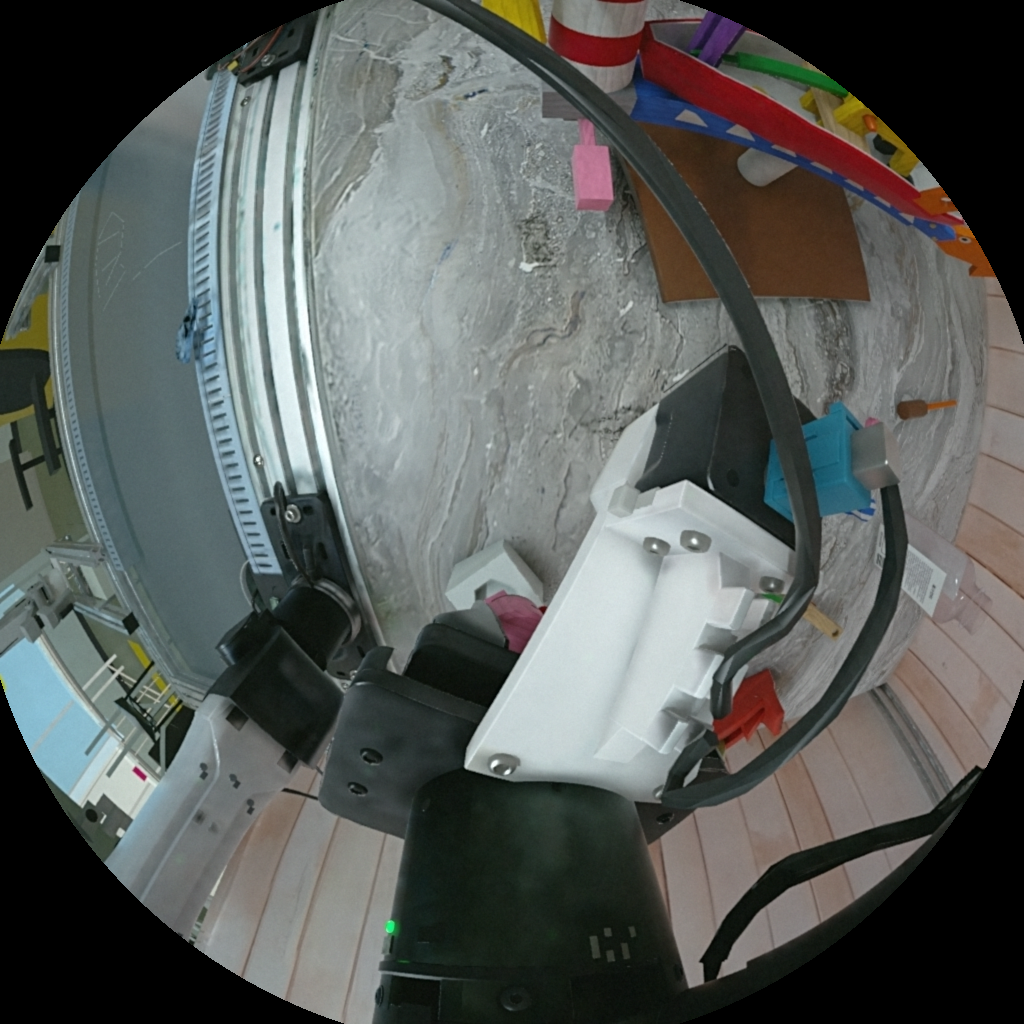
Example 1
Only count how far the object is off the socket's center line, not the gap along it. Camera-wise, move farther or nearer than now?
Farther
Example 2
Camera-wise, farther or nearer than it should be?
Nearer
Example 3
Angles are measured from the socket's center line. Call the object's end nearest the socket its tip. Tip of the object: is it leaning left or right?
Left.
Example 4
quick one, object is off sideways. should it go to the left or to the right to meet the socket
to the left
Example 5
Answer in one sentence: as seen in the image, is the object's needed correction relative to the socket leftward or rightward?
Its needed correction is leftward.
